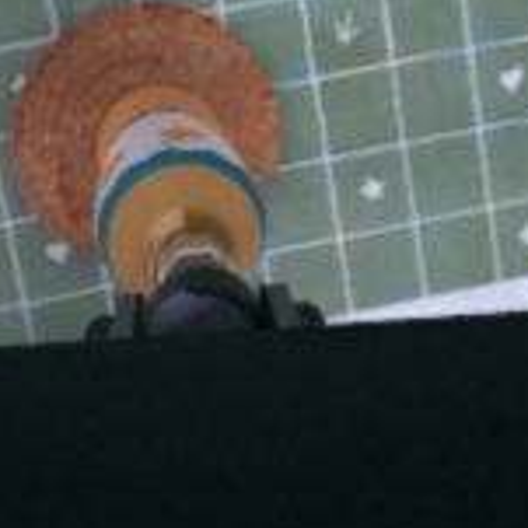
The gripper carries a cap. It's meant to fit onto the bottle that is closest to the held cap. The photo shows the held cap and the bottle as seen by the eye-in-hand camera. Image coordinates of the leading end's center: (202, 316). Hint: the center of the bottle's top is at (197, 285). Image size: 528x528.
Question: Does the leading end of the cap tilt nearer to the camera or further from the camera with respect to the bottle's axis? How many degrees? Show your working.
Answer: Leading end at (202, 316)
10 mm back along its center line: (204, 336)
If it were straight, that would be at (207, 335)
The difference has a component of 0.2 px further from the camera
At about 3.82 px/mm, that's 0.2 / 3.82 = 0.1 mm
Its rear end leans asin(0.1 / 10) = 1° that way, so its leading end points nearer to the camera
Final answer: Nearer, 1 degree
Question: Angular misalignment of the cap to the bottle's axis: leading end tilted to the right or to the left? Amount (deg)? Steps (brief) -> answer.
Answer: Leading end at (202, 316)
10 mm back along its center line: (204, 336)
If it were straight, that would be at (207, 335)
The difference has a component of 3.1 px to the left
At about 4.08 px/mm, that's 3.1 / 4.08 = 0.8 mm
Its rear end leans asin(0.8 / 10) = 5° that way, so its leading end points to the right
Final answer: Right, 5 degrees
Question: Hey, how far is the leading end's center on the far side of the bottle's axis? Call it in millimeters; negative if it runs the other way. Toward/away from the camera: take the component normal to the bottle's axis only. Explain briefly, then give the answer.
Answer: Leading end at (202, 316), bottle at (197, 285)
Gap along the axis ≈ 33.9 mm
Pushed straight on, it lands at (189, 266)
Its miss has a component of 20.6 px nearer to the camera
Scale that way ≈ 3.14 px/mm
Offset = 20.6 / 3.14 = 6.6 mm
Final answer: -6.6
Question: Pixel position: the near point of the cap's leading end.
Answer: (189, 264)
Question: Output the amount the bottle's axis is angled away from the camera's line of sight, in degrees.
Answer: 24 degrees
